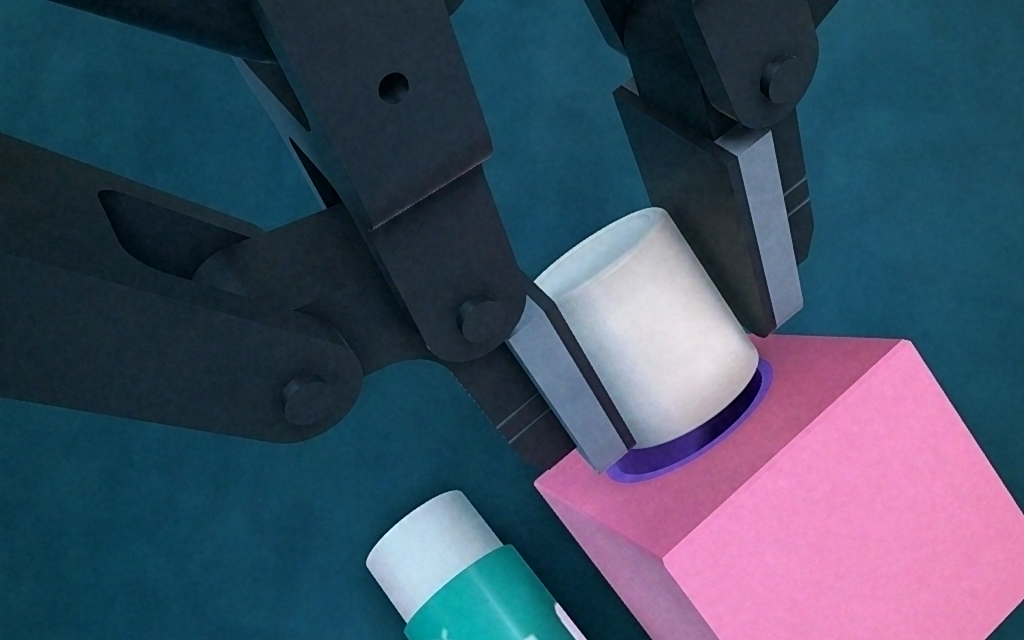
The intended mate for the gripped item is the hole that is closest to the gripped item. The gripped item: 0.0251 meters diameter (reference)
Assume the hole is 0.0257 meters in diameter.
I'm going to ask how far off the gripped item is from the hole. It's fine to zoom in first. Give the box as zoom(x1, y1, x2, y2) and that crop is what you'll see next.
zoom(590, 240, 910, 560)
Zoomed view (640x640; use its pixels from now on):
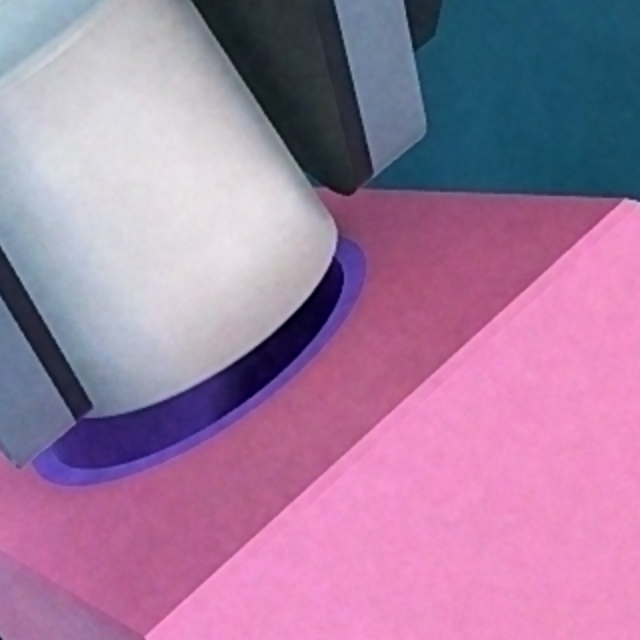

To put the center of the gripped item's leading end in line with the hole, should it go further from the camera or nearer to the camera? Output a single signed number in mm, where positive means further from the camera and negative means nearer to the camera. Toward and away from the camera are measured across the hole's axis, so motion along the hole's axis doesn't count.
-1

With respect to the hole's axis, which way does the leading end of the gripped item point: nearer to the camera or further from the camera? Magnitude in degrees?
further, 3°

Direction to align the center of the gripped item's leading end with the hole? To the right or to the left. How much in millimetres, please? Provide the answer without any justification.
left, 2 mm

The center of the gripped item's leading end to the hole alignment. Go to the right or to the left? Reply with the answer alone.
left

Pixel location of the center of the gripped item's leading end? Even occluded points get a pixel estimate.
[188, 308]

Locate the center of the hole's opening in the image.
[192, 355]

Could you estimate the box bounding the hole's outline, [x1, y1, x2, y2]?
[51, 249, 344, 469]

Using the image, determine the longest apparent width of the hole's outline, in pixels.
344 px

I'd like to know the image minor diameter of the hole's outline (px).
125 px

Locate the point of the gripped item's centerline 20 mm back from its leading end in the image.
[43, 96]

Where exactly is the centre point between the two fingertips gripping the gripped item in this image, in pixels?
[117, 179]

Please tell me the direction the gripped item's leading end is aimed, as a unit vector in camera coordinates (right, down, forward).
[0.57, 0.79, 0.22]

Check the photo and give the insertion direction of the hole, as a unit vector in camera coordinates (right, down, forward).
[0.59, 0.79, 0.17]

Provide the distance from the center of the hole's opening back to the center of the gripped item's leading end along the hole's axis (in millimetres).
3 mm

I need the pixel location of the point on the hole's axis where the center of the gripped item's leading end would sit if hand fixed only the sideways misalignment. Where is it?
[171, 325]

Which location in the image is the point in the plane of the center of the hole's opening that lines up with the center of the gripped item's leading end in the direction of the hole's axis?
[209, 338]
